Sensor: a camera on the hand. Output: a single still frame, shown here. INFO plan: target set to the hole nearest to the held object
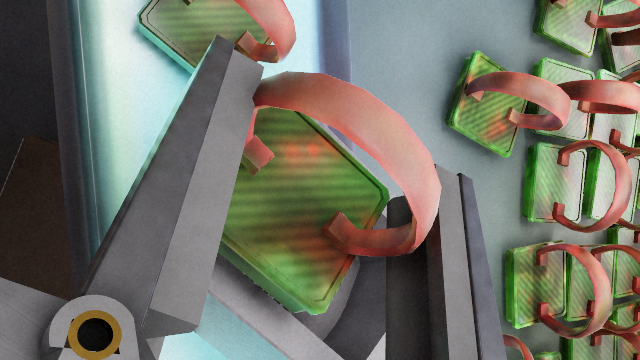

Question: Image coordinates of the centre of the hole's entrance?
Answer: [337, 257]

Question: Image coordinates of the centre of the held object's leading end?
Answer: [279, 204]

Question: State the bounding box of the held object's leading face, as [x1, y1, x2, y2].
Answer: [160, 96, 374, 324]

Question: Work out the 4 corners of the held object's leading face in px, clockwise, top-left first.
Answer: [256, 96], [374, 204], [304, 324], [160, 205]

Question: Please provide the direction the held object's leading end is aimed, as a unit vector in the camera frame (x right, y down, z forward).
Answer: [-0.50, 0.30, 0.81]

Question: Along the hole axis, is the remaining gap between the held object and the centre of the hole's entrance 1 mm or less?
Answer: no

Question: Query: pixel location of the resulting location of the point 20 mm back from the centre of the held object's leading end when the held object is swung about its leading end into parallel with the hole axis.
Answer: [321, 187]

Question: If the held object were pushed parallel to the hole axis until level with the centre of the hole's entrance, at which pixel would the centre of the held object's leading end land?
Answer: [268, 209]

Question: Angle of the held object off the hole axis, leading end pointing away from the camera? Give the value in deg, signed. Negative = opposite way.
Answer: 1

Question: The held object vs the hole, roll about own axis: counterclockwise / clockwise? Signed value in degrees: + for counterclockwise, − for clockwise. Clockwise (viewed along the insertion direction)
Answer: -1

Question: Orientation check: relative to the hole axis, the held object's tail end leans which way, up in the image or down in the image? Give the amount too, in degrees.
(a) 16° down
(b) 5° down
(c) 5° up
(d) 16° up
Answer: c

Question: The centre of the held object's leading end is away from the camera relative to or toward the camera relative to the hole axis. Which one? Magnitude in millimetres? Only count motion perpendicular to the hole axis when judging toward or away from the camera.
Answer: toward, 17.4 mm

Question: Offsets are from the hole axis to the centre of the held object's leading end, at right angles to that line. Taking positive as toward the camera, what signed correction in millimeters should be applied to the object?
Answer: -17.4 mm

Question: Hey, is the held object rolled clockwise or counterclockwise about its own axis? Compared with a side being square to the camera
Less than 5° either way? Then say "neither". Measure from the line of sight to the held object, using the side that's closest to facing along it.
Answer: counterclockwise

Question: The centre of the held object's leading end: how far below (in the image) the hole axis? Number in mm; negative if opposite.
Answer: -18.2

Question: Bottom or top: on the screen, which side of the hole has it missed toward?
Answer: top

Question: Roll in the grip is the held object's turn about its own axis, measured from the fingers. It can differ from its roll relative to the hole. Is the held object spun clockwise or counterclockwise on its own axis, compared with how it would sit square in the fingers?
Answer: clockwise

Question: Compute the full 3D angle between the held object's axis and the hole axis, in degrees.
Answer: 5°
